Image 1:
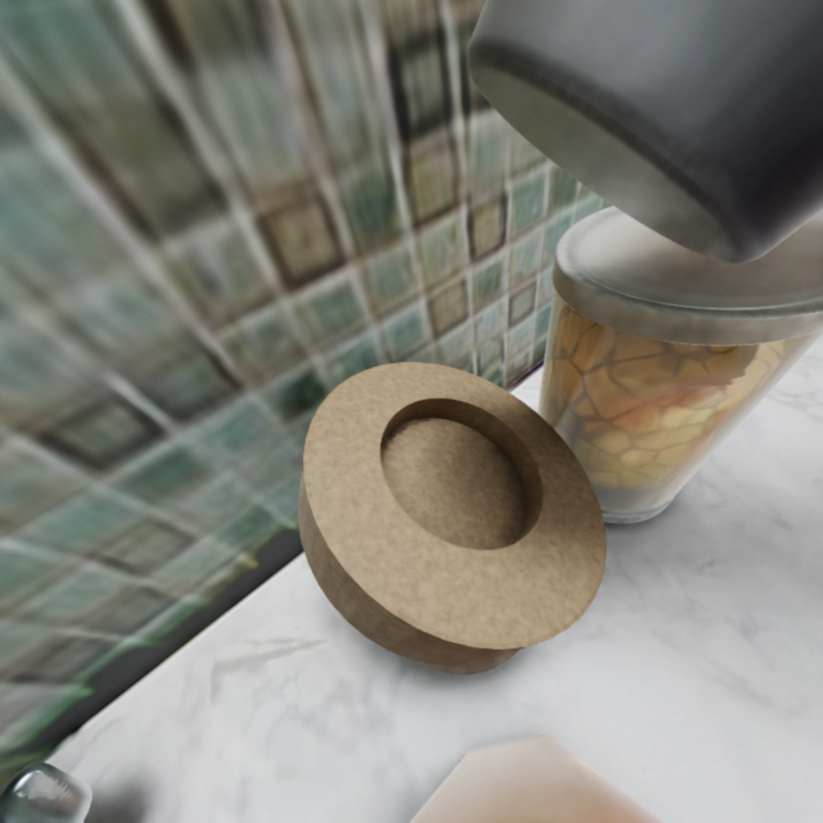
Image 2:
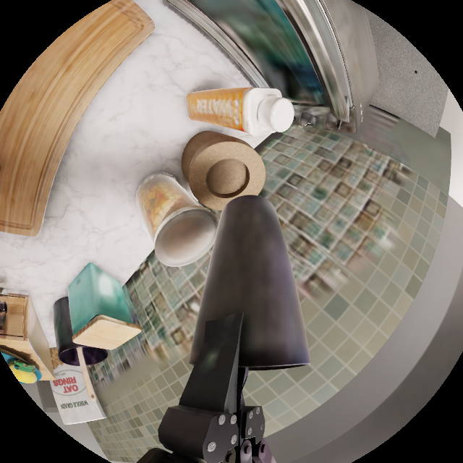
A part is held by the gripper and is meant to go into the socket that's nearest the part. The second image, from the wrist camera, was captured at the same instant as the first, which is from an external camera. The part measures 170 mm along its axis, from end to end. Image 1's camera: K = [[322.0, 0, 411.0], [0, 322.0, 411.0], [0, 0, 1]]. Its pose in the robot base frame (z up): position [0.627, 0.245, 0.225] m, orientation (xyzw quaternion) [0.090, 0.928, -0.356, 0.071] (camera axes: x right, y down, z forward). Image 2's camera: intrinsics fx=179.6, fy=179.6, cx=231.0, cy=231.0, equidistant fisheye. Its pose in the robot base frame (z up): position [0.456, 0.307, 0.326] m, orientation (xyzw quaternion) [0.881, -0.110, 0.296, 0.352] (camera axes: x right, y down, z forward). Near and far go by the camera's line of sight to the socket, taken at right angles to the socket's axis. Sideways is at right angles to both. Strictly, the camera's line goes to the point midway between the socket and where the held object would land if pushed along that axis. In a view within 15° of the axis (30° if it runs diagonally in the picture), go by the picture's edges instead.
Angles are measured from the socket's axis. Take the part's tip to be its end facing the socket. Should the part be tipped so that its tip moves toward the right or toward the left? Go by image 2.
Its tip should move toward the left.

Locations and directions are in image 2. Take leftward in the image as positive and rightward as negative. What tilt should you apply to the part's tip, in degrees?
11°

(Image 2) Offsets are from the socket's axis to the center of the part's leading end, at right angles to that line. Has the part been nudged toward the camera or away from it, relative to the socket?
Away from it

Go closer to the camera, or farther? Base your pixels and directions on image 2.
Closer.

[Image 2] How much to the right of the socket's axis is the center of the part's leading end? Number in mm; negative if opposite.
11.4

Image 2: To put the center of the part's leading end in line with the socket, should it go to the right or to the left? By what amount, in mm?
left, 11.4 mm
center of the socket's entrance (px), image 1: (464, 460)
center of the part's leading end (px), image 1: (597, 173)
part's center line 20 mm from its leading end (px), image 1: (688, 51)
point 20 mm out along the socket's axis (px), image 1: (485, 431)
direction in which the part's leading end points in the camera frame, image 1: [-0.47, 0.65, 0.60]
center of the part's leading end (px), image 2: (248, 217)
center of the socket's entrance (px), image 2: (228, 179)
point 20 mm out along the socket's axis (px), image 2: (229, 184)
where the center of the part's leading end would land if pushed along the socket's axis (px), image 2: (235, 180)
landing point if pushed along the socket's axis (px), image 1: (435, 450)
